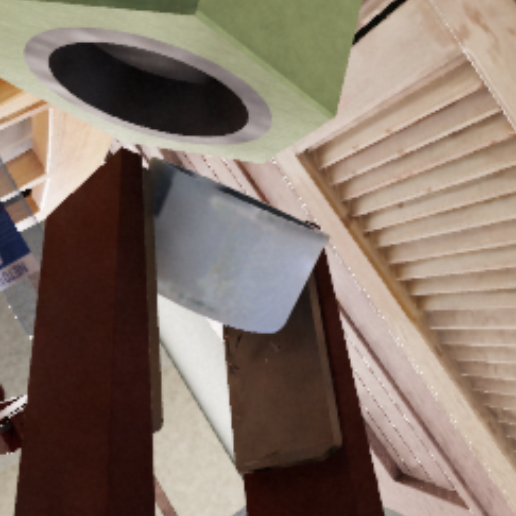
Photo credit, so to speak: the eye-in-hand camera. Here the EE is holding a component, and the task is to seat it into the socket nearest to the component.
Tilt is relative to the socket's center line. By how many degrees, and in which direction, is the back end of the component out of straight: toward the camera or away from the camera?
18°, away from the camera

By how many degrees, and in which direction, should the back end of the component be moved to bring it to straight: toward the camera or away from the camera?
18°, toward the camera

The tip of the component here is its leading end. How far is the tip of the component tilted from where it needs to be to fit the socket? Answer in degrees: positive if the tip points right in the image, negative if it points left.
+9°

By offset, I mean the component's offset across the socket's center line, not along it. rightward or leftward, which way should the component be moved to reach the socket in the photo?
leftward

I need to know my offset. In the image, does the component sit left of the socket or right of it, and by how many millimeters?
Right of it, 18 mm
